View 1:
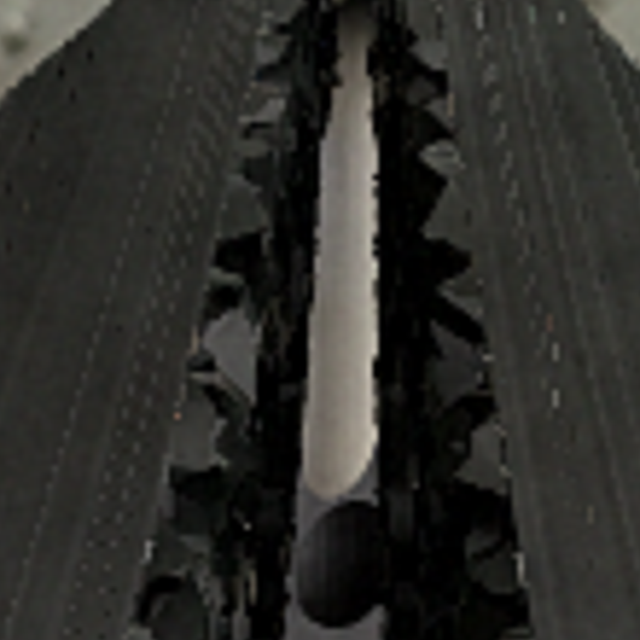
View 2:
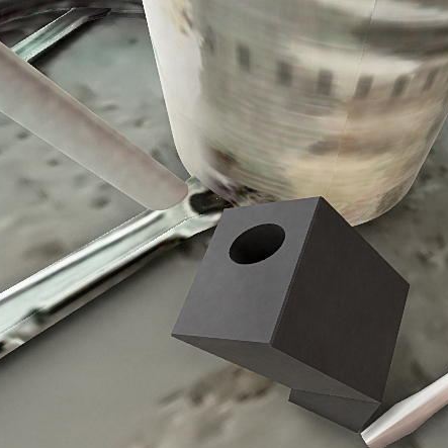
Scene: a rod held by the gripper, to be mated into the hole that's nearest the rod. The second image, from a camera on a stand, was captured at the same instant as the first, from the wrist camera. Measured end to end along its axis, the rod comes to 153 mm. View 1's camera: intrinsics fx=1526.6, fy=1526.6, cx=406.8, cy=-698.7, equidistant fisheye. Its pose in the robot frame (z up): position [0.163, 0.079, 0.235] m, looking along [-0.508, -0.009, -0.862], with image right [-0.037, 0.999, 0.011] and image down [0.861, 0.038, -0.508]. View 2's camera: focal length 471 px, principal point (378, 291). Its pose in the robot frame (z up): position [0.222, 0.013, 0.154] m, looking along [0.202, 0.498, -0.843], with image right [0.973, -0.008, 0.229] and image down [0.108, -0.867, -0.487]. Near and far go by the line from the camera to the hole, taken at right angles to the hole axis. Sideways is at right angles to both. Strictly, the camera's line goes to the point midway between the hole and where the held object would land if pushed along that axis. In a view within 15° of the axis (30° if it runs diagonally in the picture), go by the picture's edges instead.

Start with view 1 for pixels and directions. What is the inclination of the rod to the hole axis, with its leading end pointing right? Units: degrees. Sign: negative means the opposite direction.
-1
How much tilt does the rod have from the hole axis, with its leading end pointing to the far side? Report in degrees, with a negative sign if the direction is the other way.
0
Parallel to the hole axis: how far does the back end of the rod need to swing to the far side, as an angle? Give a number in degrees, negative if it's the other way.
0
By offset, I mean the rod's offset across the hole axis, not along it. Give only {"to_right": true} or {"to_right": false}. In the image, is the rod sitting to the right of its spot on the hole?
{"to_right": false}
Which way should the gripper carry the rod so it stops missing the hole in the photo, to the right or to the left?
It should carry it to the right.
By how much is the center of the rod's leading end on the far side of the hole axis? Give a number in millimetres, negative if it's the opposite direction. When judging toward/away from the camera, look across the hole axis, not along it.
3.4
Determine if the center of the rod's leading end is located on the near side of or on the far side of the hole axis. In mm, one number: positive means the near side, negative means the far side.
-3.4
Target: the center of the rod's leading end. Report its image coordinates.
(340, 450)
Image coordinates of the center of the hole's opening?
(346, 563)
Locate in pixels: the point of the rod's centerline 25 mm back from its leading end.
(344, 315)
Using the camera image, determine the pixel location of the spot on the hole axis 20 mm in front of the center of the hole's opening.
(347, 482)
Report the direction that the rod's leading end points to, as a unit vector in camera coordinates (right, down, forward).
[-0.04, 0.96, 0.29]
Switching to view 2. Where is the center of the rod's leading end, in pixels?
(169, 198)
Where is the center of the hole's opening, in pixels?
(256, 243)
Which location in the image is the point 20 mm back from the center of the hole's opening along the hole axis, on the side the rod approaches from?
(186, 192)
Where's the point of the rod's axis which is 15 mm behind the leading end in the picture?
(98, 147)
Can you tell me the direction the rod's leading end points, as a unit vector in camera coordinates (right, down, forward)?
[0.49, 0.44, 0.75]
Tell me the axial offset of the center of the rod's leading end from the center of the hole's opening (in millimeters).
21.0
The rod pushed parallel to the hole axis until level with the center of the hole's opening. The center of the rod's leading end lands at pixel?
(244, 251)
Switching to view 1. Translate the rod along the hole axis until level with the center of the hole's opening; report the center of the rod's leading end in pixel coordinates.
(339, 537)
